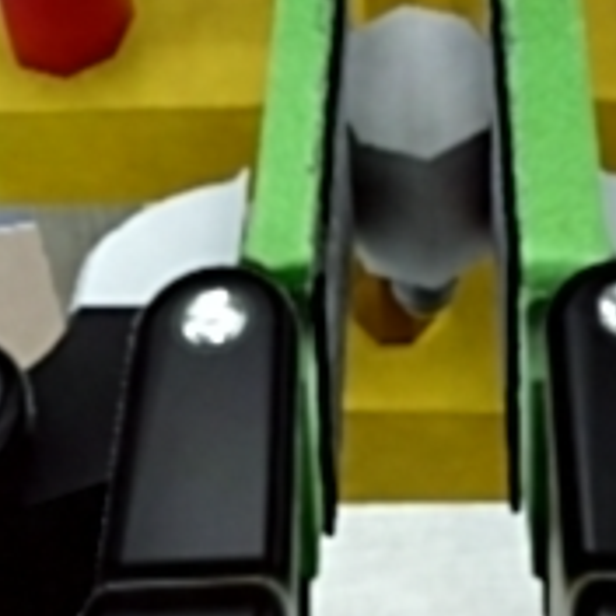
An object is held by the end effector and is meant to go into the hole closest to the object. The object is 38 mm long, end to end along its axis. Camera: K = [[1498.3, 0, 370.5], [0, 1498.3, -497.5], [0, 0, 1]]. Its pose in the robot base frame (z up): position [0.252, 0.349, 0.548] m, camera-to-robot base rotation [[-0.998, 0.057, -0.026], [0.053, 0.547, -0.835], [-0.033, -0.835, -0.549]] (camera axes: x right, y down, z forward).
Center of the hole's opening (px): (394, 296)
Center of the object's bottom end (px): (425, 303)
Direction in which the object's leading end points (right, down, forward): [0.04, 0.84, 0.53]
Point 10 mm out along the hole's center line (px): (392, 244)
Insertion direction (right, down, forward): [0.03, 0.84, 0.55]
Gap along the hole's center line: 3.3 mm
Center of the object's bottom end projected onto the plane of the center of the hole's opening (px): (426, 320)
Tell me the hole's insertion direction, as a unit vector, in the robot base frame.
[0.00, 0.00, -1.00]
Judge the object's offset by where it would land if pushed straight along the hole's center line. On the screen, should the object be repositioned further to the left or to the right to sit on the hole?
It should be repositioned further to the left.
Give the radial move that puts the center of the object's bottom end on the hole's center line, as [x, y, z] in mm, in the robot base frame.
[3.2, -2.8, 0.0]
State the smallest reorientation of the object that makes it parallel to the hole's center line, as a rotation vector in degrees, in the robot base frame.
[-1, -1, 0]
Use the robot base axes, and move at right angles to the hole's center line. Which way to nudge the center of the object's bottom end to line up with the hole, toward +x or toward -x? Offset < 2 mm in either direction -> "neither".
+x
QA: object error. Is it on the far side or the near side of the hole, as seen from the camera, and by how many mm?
Near side, 2.7 mm
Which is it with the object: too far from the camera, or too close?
Too close to the camera, 2.7 mm.
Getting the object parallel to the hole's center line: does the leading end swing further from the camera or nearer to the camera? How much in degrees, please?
1 degree further
